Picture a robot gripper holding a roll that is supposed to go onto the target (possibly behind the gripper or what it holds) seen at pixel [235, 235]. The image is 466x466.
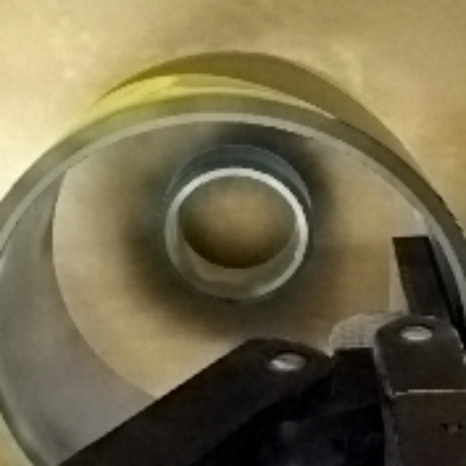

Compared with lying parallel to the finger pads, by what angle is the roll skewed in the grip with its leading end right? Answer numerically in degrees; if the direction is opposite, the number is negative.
0
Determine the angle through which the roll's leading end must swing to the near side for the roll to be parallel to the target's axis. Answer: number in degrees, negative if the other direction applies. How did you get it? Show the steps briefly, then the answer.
If it were straight, the roll would be seen about 24° from end-on
It's seen about 19° from end-on
Its rear end leans 24 - 19 = 5° to the near side, so its leading end points to the far side
Final answer: 5
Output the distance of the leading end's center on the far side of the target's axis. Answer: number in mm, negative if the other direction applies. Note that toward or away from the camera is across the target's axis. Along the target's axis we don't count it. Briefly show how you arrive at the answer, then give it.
Leading end at [233, 254], target at [235, 235]
Gap along the axis ≈ 6.3 mm
Pushed straight on, it lands at [234, 242]
Its miss has a component of 7.4 px to the far side
Scale that way ≈ 4.21 px/mm
Offset = 7.4 / 4.21 = 1.8 mm
Final answer: 1.8
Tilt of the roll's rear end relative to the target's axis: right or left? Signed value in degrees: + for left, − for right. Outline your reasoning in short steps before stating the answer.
Leading end at [233, 254]
30 mm back along its center line: [227, 308]
If it were straight, that would be at [229, 320]
The difference has a component of 1.9 px left
At about 5.51 px/mm, that's 1.9 / 5.51 = 0.3 mm
Its rear end leans asin(0.3 / 30) = 1° that way, so its leading end points right
Final answer: 1
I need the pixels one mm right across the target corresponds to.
4.6
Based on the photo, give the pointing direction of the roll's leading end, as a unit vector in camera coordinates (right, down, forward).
[-0.02, -0.17, 0.98]
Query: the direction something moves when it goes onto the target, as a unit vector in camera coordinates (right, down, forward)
[-0.03, -0.25, 0.97]
